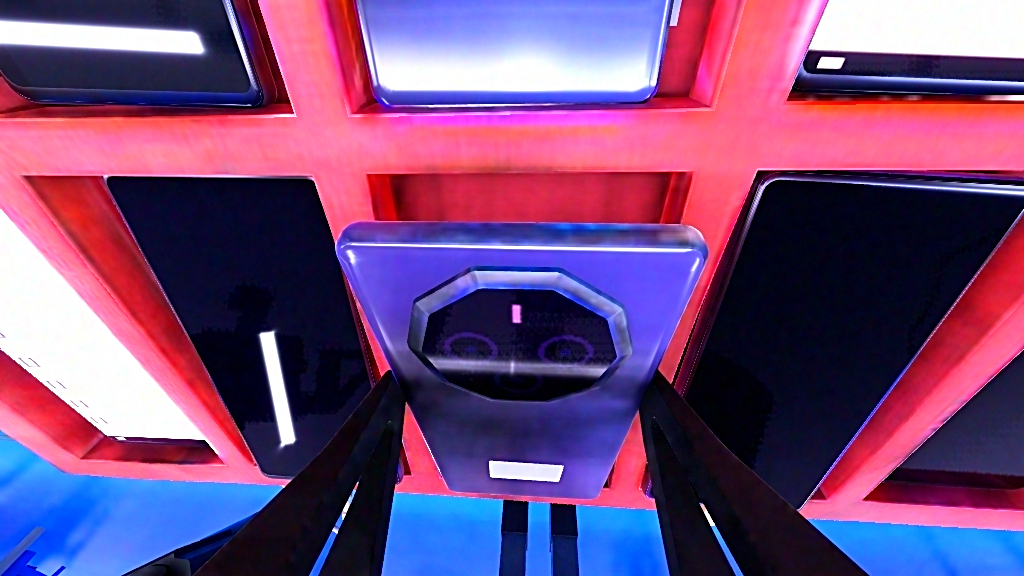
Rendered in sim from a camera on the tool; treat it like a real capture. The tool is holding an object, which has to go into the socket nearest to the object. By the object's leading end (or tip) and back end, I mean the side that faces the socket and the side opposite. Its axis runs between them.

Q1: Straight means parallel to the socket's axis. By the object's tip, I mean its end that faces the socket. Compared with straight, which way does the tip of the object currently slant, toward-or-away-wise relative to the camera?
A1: Toward the camera

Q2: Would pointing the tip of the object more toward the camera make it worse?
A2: Yes

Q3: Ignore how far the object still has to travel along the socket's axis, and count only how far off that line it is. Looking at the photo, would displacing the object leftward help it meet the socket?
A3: No

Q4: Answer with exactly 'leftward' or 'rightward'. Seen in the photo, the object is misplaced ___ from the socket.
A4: leftward

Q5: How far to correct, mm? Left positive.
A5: -0.6 mm

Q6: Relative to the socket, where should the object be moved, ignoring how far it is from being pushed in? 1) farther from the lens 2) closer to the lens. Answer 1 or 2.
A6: 1

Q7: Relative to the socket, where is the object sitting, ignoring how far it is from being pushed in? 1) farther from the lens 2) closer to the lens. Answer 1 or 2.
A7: 2
